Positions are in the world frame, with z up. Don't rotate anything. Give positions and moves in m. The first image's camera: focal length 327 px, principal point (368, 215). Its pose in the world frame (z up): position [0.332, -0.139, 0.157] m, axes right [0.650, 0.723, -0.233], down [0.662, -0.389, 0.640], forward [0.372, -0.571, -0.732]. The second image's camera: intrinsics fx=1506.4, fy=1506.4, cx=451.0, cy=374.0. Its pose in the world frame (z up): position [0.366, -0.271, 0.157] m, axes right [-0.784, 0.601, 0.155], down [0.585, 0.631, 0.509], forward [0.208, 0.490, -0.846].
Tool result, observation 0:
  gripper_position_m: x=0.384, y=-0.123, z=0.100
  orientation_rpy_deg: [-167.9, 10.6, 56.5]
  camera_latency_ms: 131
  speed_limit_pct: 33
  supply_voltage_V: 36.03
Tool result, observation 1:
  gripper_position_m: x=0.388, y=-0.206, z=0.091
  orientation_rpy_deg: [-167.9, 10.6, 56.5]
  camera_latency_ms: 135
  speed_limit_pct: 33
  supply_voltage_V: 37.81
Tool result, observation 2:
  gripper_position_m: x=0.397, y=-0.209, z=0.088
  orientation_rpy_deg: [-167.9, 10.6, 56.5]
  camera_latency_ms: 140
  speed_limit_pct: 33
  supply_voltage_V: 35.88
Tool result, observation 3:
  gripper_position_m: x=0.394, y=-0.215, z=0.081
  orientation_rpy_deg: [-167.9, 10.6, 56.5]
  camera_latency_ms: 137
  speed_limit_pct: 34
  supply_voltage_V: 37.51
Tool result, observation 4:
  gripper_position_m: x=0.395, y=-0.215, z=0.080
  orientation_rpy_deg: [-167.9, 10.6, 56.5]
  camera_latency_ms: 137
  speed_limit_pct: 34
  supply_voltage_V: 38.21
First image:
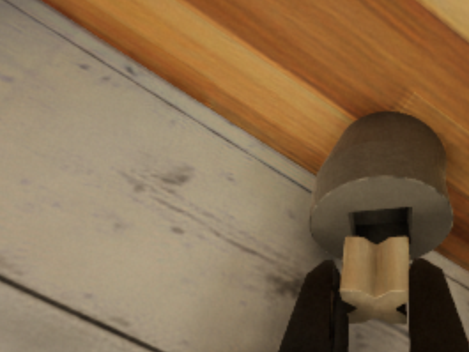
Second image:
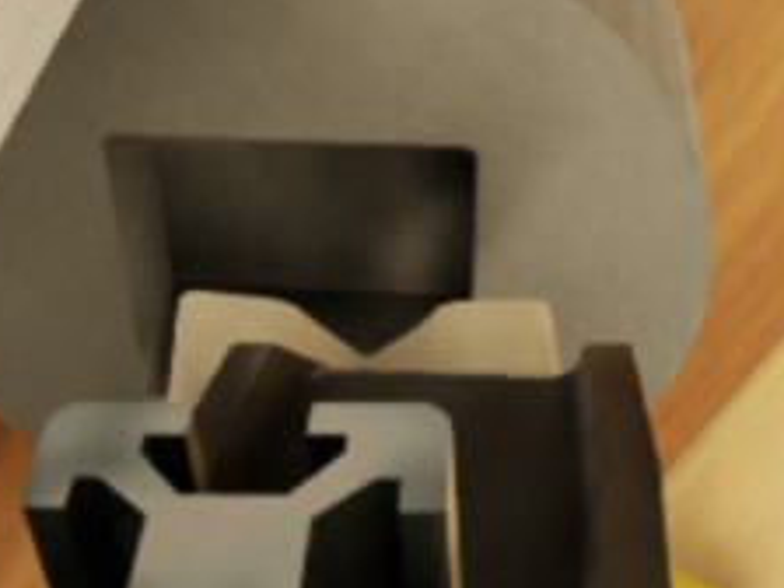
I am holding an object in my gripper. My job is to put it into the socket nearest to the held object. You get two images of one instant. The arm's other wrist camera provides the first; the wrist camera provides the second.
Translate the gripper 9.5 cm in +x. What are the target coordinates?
x=0.490, y=-0.215, z=0.080
